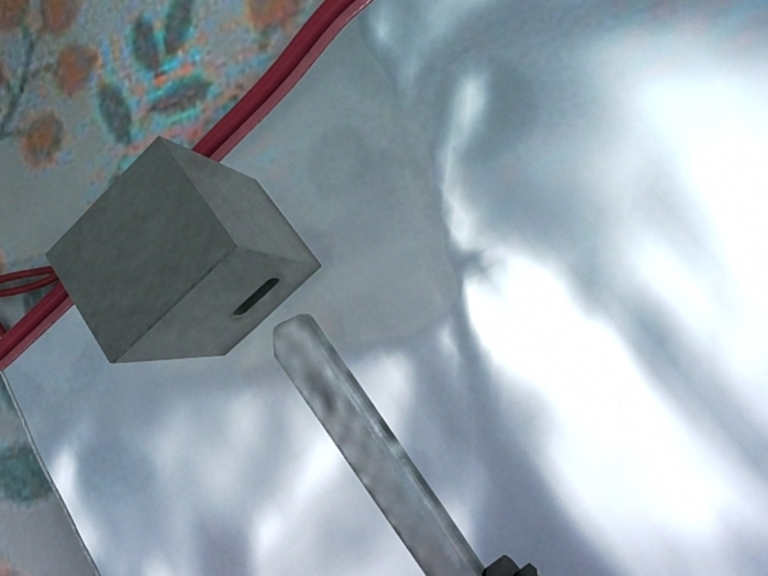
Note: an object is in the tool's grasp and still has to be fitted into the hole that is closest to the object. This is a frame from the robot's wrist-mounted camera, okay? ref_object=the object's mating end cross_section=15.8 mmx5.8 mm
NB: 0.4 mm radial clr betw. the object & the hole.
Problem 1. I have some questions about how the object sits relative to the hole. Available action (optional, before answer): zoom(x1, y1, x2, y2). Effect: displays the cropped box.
zoom(80, 250, 400, 570)
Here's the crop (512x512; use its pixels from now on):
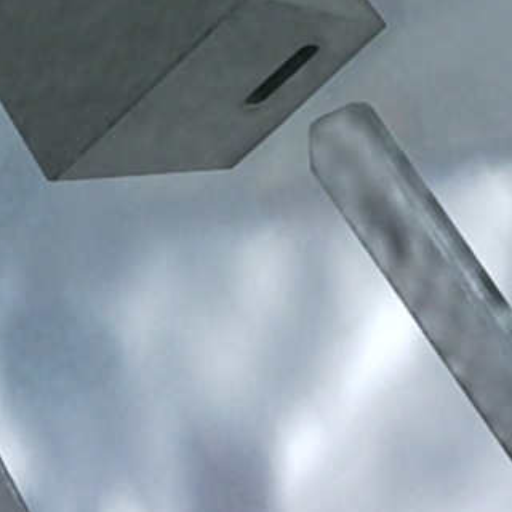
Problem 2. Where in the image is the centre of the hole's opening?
(281, 75)
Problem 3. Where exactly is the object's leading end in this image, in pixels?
(323, 114)
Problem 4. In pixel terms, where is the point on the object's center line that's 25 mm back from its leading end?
(403, 229)
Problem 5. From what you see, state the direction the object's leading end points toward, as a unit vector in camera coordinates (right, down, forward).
[-0.59, -0.78, 0.23]
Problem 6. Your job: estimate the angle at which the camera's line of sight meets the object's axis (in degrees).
74
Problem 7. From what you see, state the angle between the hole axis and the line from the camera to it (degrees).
69
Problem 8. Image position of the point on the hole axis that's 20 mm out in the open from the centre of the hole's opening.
(344, 164)
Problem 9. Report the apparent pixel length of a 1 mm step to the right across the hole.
5.7
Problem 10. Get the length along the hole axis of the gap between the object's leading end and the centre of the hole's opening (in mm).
9.9
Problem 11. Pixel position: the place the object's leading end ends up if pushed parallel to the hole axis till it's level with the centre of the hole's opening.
(293, 71)
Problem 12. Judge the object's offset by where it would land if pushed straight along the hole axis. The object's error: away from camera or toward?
Away from the camera.
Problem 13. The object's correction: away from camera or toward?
Toward the camera.
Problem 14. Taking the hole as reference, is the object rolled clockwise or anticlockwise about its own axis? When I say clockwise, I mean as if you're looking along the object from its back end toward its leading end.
anticlockwise
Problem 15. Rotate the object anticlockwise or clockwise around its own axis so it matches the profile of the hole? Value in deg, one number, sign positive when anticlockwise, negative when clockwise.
-6
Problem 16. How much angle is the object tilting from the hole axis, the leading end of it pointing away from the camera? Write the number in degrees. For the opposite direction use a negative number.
-2
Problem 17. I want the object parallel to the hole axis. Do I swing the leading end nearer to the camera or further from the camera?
further
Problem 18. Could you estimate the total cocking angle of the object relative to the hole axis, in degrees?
2
